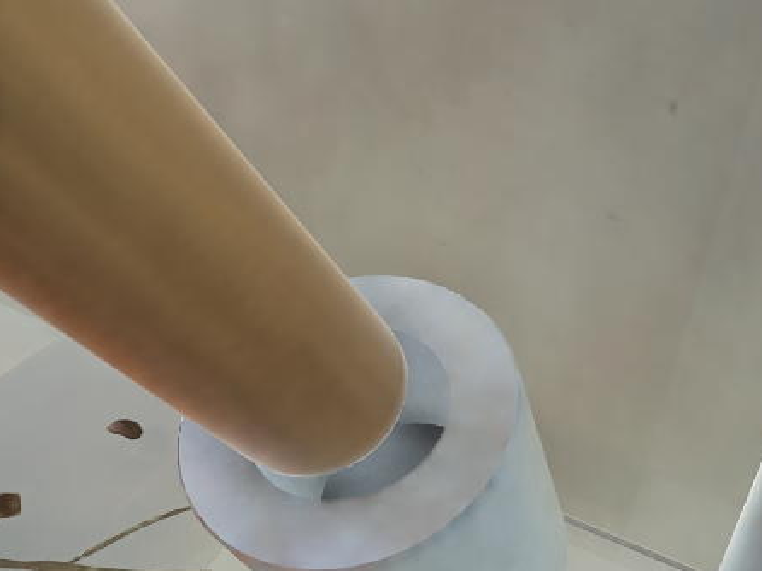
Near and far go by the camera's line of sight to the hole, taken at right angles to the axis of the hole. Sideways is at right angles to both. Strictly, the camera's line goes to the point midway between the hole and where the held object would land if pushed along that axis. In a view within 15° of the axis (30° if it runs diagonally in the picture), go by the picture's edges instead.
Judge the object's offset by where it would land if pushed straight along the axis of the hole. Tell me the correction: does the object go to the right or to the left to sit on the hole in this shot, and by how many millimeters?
To the right, 1.6 millimeters

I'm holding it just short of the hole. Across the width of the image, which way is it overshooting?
To the left.

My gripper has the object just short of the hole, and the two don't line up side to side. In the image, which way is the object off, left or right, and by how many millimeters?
Left, 1.6 mm

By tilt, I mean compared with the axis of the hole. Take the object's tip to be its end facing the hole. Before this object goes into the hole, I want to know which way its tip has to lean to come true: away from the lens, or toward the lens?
Toward the lens

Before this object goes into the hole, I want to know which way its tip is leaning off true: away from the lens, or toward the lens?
Away from the lens

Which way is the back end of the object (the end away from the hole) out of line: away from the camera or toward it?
Toward it

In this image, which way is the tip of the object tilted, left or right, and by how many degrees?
Right, 6 degrees

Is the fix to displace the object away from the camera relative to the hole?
Yes
